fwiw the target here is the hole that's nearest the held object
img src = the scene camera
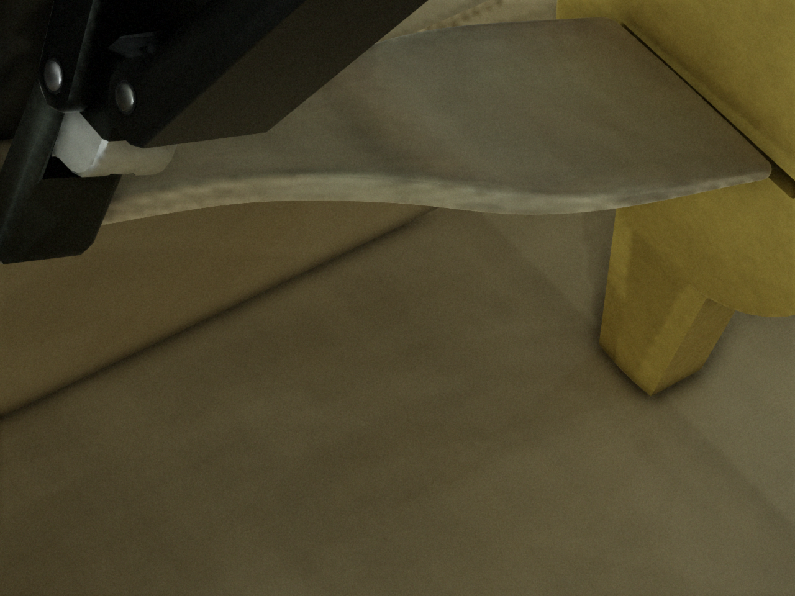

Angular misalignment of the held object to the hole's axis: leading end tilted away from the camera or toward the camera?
away
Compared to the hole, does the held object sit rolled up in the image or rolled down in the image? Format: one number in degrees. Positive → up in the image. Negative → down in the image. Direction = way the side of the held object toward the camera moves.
3
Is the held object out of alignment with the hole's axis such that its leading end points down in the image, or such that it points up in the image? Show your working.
Leading end at [692, 94]
50 mm back along its center line: [529, 117]
If it were straight, that would be at [522, 175]
The difference has a component of 48.6 px up in the image
At about 4.72 px/mm, that's 48.6 / 4.72 = 10.3 mm
Its rear end leans asin(10.3 / 50) = 12° that way, so its leading end points down in the image
Answer: down
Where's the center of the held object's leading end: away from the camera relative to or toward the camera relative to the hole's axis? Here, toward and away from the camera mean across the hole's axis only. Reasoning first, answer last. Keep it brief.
Leading end at [692, 94], hole at [704, 108]
Gap along the axis ≈ 6.3 mm
Pushed straight in, it lands at [713, 84]
Its miss has a component of 18.1 px toward the camera
Scale that way ≈ 2.73 px/mm
Offset = 18.1 / 2.73 = 6.6 mm
Answer: toward
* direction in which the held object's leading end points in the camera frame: [0.76, -0.14, 0.64]
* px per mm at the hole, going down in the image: 4.4
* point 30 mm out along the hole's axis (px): [605, 155]
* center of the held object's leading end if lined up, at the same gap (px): [684, 117]
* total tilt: 16 degrees
